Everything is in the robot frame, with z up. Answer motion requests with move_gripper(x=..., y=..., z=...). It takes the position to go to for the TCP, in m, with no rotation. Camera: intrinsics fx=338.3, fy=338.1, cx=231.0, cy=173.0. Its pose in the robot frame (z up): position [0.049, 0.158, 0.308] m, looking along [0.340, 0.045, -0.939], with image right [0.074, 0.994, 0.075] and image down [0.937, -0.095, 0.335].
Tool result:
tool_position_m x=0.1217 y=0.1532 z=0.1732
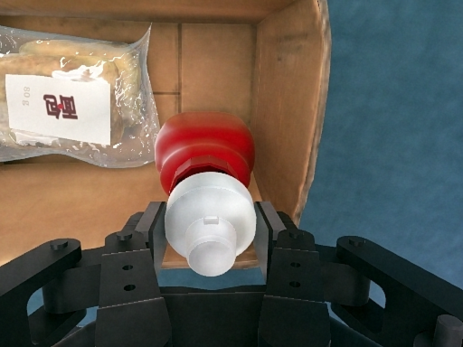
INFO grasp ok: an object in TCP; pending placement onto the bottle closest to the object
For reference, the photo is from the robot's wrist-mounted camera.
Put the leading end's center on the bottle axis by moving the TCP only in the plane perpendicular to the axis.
move_gripper(x=0.1167, y=0.1515, z=0.1732)
